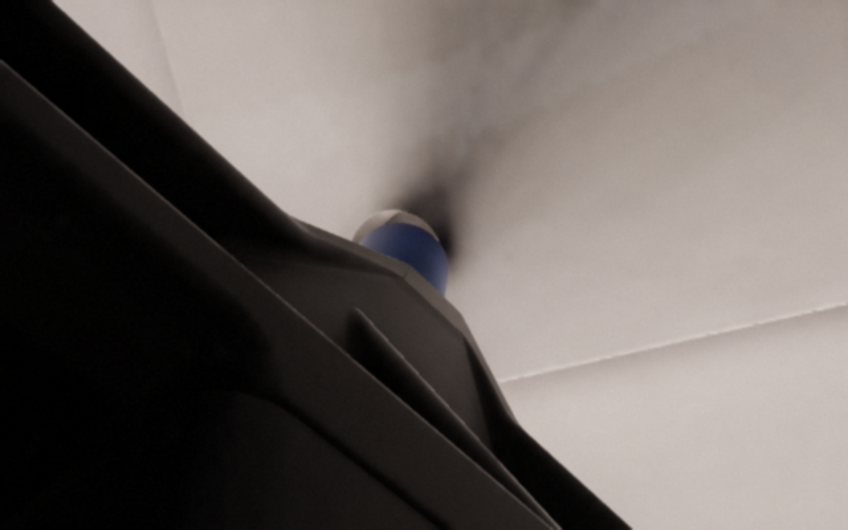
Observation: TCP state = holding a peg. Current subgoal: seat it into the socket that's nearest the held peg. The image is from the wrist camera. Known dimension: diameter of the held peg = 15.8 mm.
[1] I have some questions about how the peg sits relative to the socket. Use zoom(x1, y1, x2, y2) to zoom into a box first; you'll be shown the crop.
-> zoom(290, 130, 540, 380)
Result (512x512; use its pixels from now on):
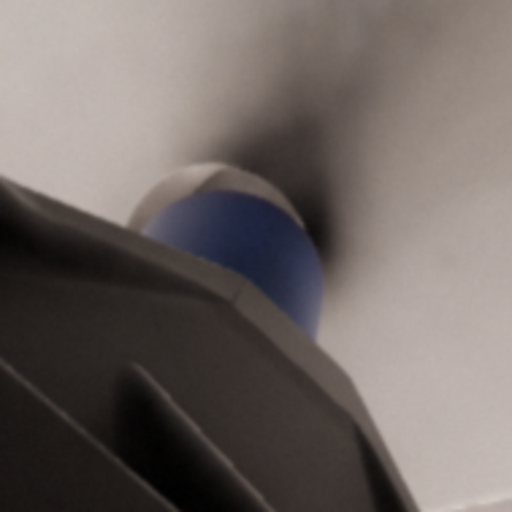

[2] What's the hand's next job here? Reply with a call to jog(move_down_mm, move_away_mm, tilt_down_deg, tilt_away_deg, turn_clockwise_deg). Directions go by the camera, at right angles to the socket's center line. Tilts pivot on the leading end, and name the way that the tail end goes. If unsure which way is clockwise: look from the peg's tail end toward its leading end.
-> jog(-1.6, 2.4, -18, 6, 0)
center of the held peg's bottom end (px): (226, 281)
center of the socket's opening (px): (214, 265)
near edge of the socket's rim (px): (306, 236)
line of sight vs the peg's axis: 22.0°
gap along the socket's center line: 5.3 mm
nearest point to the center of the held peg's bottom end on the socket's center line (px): (193, 272)
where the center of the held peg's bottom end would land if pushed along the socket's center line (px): (245, 275)
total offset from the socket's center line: 2.9 mm
